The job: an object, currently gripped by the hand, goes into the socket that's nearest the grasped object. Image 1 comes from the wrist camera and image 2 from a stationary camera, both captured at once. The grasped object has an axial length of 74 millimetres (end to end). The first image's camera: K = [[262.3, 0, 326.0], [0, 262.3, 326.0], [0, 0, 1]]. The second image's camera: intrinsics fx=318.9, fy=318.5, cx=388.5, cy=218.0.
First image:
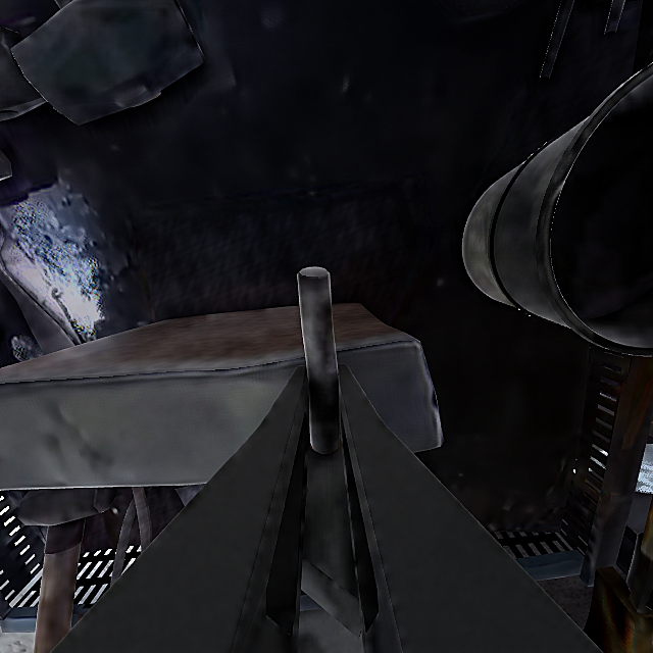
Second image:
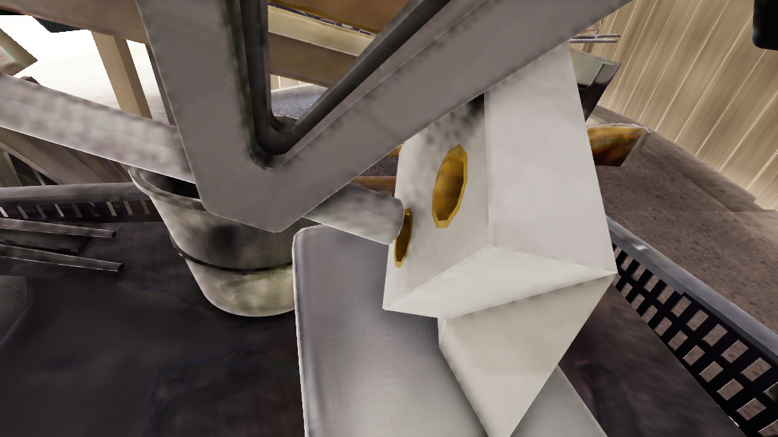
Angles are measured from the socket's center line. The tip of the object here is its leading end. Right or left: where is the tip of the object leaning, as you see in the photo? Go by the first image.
right

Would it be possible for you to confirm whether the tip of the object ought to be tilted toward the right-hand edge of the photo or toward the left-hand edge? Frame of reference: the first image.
It ought to be tilted toward the left-hand edge.

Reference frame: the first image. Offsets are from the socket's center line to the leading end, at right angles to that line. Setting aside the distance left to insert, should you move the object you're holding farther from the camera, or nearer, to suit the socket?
Farther

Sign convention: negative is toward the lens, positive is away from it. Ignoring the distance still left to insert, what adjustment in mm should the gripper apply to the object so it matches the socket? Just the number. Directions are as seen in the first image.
3

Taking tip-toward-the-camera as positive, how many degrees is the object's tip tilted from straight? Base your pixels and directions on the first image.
-9.9 degrees
